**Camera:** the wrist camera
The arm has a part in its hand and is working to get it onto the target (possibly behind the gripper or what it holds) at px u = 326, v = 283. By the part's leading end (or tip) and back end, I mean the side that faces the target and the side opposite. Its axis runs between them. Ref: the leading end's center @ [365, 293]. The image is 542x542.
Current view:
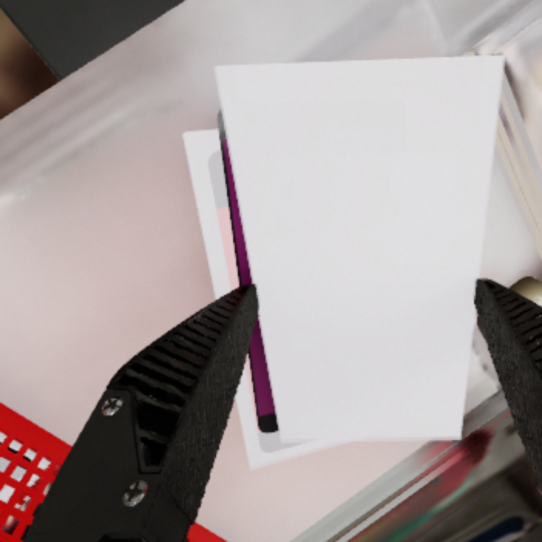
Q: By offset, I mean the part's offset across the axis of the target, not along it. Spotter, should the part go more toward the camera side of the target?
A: No
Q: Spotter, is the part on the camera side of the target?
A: Yes
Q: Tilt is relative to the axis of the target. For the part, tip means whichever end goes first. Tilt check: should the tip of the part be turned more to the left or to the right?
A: left
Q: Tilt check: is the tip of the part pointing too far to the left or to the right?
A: right
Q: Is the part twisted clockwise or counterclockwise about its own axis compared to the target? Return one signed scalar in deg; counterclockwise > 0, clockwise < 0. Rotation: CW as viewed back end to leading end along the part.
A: 2
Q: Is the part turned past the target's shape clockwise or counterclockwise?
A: counterclockwise
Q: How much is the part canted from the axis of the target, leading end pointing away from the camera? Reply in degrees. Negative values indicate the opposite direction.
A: -1
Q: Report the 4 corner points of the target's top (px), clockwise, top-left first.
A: [213, 103], [407, 97], [400, 402], [258, 436]
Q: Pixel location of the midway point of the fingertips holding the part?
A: [364, 262]
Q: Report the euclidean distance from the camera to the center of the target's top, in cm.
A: 17.0 cm
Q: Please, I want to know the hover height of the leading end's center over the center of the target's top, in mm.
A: 22
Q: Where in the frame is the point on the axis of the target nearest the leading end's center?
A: [335, 311]
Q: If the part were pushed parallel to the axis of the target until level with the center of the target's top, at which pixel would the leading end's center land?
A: [352, 267]
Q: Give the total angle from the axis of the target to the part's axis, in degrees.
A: 16
